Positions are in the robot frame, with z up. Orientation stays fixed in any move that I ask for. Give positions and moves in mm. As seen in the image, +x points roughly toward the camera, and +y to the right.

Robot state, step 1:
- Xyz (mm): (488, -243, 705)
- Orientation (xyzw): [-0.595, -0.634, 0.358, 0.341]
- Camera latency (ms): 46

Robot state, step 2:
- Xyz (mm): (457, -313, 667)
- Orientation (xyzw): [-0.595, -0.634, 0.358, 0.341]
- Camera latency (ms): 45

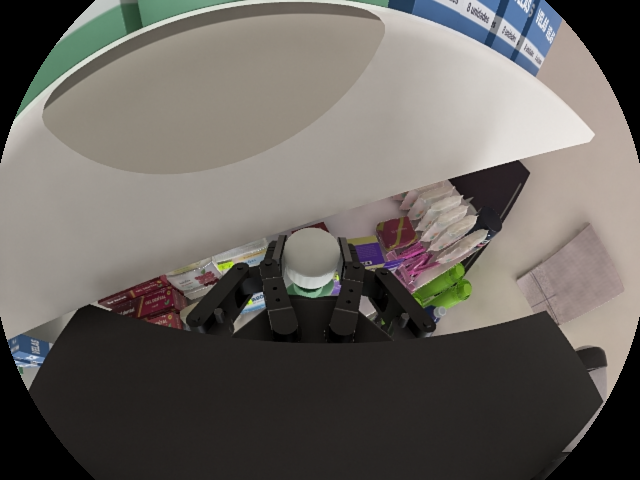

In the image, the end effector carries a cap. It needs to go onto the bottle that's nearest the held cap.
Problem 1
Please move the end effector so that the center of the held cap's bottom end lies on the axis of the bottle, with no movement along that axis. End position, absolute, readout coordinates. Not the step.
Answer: (444, -314, 667)
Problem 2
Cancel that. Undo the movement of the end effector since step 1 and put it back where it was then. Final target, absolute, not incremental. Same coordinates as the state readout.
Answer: (488, -243, 705)
